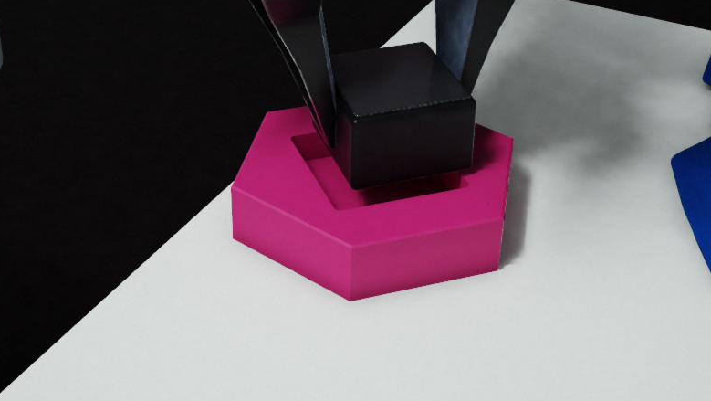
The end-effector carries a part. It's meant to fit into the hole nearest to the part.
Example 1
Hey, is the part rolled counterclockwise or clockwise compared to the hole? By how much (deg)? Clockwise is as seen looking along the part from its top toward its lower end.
clockwise, 0.9°
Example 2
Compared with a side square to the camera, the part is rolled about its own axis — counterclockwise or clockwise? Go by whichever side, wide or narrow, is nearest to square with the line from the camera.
counterclockwise
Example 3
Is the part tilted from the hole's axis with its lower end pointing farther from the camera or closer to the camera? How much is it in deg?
farther, 1.1°
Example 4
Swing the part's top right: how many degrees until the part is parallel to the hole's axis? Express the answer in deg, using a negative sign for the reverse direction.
0.8
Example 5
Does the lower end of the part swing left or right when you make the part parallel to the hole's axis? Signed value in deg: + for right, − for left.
-0.8
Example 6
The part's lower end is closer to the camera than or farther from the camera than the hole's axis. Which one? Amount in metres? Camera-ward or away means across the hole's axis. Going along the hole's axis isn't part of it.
farther, 0.0071 m
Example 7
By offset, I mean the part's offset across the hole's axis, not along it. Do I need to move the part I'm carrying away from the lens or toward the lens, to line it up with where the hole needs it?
I need to move it toward the lens.
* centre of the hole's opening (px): [377, 160]
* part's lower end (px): [389, 147]
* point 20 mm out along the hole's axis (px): [379, 115]
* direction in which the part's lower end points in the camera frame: [-0.01, 0.82, 0.58]
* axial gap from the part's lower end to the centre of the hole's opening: 0.0020 m
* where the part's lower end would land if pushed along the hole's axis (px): [389, 151]
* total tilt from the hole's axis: 1.3°
